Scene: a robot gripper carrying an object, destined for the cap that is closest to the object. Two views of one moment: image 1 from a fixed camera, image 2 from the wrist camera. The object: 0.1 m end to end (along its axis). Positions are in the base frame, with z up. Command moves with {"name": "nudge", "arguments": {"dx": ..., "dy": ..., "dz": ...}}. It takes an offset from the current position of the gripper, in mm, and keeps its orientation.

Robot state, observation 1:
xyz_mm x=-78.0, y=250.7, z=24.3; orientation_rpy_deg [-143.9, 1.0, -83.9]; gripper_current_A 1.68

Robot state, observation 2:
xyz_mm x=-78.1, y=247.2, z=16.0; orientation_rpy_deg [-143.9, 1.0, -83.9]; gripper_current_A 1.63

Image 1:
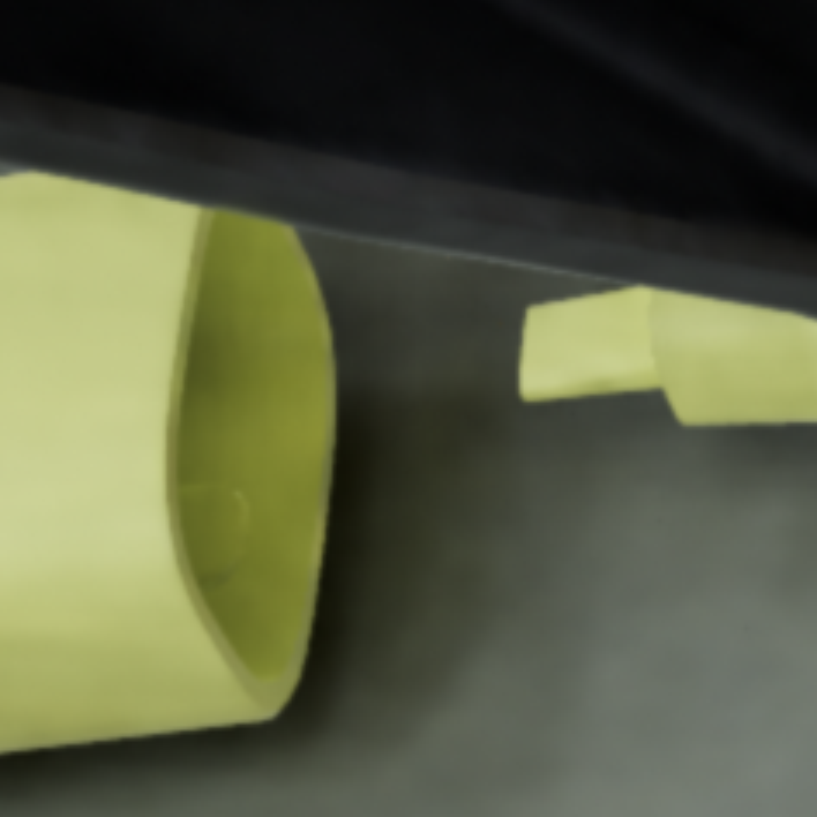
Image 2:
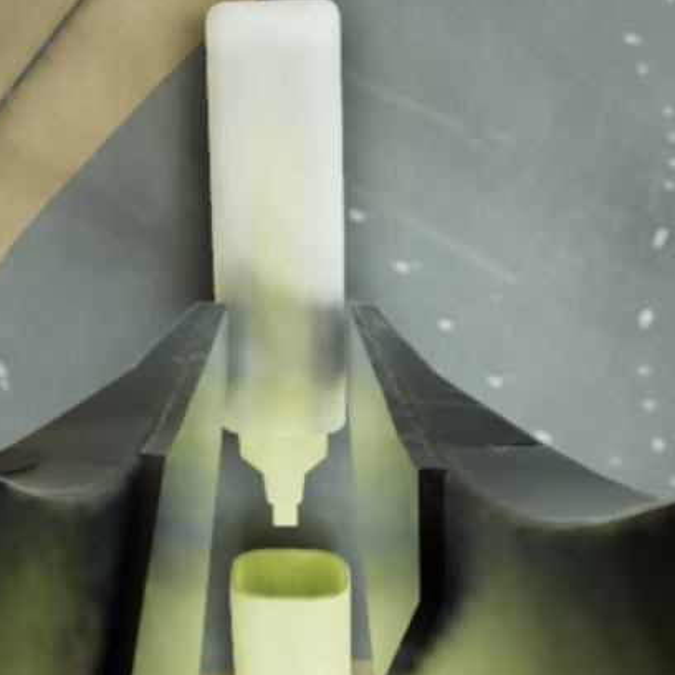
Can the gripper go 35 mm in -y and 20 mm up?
{"name": "nudge", "arguments": {"dx": 0.0, "dy": -35.0, "dz": 20.0}}
